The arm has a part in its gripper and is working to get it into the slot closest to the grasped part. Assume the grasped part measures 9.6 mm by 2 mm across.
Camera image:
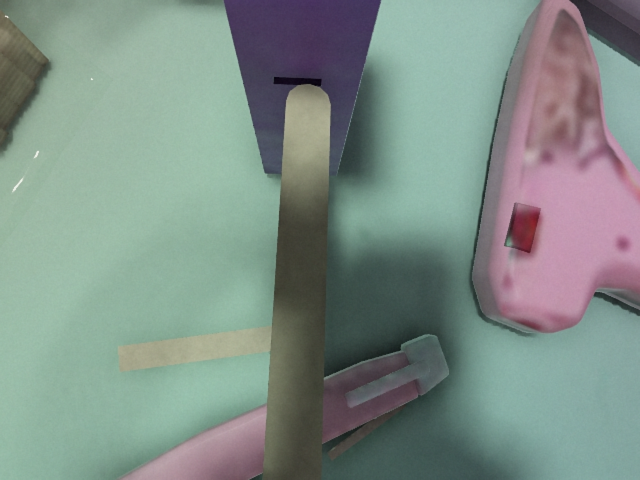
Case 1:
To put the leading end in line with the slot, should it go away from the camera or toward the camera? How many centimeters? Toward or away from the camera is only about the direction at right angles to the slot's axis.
away, 0.20 cm

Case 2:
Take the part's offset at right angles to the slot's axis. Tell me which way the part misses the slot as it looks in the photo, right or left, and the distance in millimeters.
Right, 2.6 millimeters

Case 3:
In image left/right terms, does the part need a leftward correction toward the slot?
Yes

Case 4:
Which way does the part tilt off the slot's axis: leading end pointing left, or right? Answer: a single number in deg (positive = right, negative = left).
0.9

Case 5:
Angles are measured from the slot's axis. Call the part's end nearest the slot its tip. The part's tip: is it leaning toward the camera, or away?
away

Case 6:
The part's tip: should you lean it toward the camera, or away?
toward

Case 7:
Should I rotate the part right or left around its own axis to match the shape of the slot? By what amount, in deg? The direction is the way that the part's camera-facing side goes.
left, 4.8 degrees

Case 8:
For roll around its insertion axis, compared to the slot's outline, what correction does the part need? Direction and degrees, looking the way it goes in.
Counterclockwise 4.8°

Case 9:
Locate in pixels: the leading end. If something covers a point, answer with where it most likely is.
(308, 86)

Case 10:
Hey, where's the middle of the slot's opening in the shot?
(297, 81)

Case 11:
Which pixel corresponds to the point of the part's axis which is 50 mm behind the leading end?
(299, 311)

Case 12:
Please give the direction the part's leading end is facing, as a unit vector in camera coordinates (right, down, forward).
[0.03, -0.94, 0.34]

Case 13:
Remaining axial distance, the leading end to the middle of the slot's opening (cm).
0.22 cm

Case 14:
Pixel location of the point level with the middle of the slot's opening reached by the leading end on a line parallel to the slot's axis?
(309, 77)
